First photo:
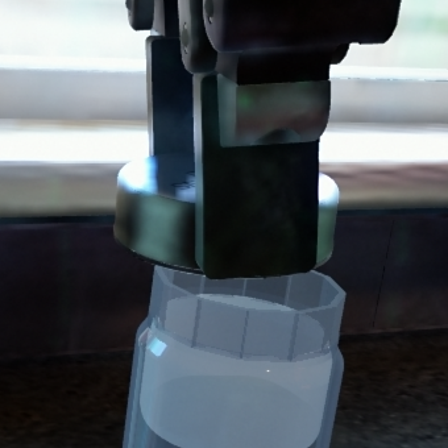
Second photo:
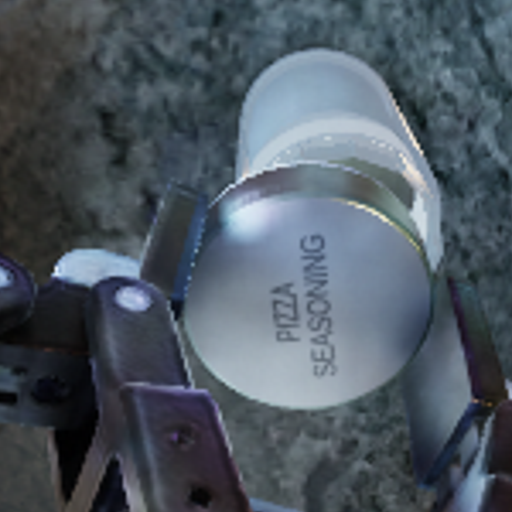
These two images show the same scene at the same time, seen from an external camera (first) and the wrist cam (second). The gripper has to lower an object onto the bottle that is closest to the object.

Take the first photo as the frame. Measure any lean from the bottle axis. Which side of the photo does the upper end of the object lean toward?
The left.

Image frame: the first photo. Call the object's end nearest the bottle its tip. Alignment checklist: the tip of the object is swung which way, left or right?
right

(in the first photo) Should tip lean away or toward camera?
toward

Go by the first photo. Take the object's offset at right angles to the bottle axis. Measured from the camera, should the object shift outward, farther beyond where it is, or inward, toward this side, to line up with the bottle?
Inward

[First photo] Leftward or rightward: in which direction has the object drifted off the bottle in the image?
Leftward

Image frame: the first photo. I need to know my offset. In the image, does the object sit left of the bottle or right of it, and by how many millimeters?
Left of it, 7 mm
